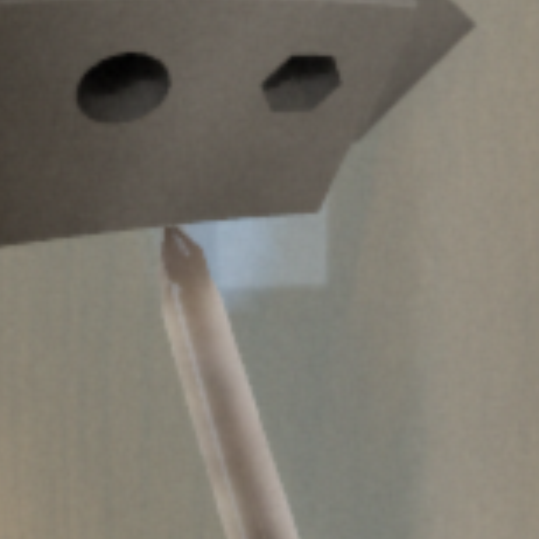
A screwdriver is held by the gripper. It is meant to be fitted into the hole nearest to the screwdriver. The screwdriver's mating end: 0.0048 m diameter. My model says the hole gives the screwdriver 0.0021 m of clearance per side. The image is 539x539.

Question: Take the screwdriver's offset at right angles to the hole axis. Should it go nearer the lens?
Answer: Yes
